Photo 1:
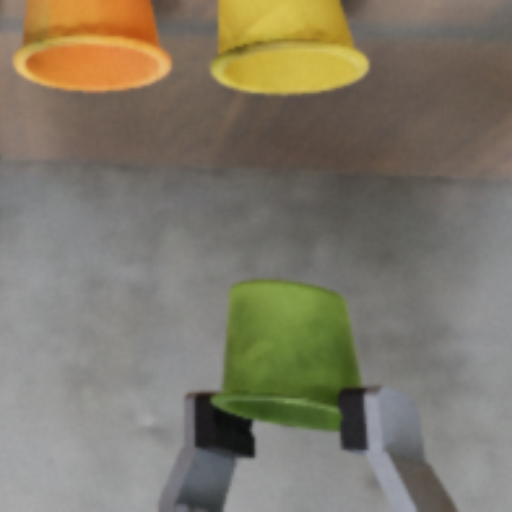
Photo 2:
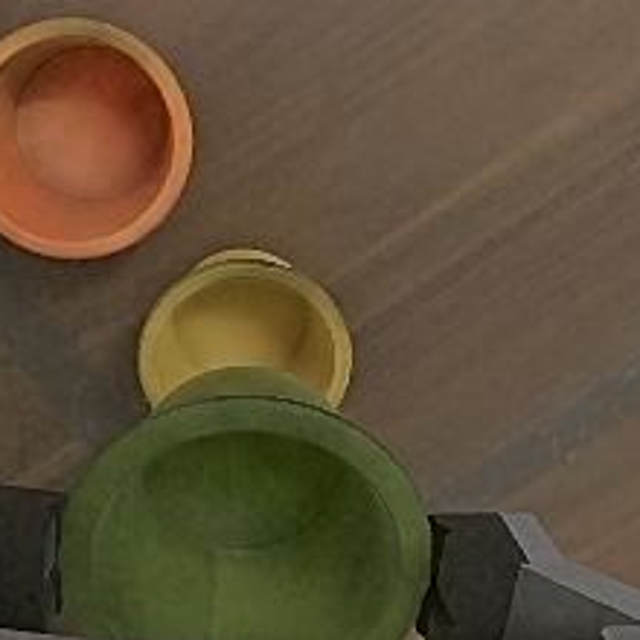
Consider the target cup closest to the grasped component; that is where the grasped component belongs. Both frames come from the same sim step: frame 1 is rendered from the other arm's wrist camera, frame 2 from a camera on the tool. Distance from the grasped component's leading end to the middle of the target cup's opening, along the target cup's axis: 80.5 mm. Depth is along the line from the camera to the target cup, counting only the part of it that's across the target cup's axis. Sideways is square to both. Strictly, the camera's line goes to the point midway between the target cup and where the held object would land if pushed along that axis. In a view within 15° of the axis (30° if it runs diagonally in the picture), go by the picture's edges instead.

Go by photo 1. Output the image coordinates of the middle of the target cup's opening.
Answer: [288, 71]

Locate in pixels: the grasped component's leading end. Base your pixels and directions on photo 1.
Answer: [286, 293]

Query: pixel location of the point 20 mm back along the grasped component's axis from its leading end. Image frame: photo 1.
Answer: [290, 357]

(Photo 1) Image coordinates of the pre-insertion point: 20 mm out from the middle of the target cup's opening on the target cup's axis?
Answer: [296, 124]

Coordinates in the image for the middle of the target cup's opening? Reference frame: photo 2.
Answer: [244, 364]

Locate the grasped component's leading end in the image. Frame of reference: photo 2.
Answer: [245, 464]

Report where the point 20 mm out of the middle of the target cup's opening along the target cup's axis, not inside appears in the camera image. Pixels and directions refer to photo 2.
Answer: [246, 396]

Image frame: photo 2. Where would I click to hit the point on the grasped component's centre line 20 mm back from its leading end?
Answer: [245, 517]

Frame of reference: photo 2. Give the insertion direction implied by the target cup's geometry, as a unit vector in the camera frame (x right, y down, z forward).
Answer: [0.03, -0.24, 0.97]

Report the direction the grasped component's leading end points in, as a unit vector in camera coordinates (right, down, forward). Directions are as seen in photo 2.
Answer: [0.04, -0.15, 0.99]

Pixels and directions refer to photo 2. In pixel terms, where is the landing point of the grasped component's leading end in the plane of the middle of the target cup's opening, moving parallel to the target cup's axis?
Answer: [239, 311]

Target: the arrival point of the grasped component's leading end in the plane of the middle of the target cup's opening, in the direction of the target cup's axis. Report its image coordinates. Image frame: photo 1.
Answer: [255, 64]

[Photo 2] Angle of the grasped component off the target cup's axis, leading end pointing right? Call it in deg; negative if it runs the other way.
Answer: 0.6

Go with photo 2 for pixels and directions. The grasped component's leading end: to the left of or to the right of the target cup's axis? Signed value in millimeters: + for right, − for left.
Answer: -0.7

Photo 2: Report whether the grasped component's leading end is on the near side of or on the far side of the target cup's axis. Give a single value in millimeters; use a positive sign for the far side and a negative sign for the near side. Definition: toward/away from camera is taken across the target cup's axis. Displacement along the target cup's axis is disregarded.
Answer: -14.8
